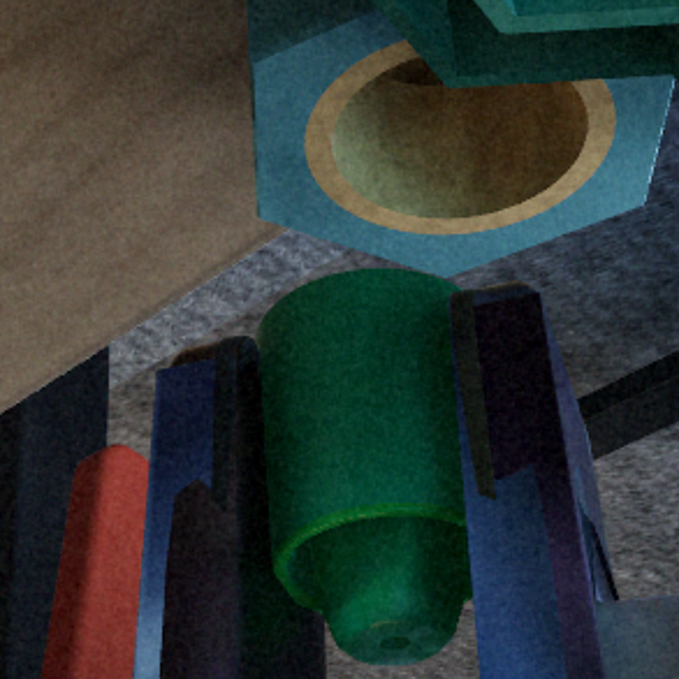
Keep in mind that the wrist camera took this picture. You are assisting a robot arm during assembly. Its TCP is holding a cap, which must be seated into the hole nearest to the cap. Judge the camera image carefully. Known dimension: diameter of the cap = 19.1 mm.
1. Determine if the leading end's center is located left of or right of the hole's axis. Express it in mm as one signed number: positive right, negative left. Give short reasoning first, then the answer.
Leading end at (371, 337), hole at (460, 138)
Gap along the axis ≈ 13.6 mm
Pushed straight in, it lands at (361, 208)
Its miss has a component of 105.3 px left
Scale that way ≈ 11.77 px/mm
Offset = 105.3 / 11.77 = 8.9 mm
Answer: -8.9
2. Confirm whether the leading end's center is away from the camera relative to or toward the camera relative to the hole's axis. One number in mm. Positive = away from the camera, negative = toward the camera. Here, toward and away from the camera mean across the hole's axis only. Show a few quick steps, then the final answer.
Leading end at (371, 337), hole at (460, 138)
Gap along the axis ≈ 13.6 mm
Pushed straight in, it lands at (361, 208)
Its miss has a component of 59.2 px away from the camera
Scale that way ≈ 7.52 px/mm
Offset = 59.2 / 7.52 = 7.9 mm
Answer: 7.9
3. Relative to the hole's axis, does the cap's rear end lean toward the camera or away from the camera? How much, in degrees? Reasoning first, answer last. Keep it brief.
If it were straight, the cap would be seen about 56° from end-on
It's seen about 55° from end-on
Its rear end leans 56 - 55 = 1° toward the camera, so its leading end points away from the camera
Answer: Toward, 1 degree
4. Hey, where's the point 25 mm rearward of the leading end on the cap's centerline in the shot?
(393, 621)
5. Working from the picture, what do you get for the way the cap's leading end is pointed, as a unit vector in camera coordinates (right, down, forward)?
[-0.05, -0.77, 0.64]
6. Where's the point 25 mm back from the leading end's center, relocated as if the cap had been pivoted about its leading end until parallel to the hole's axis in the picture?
(394, 623)
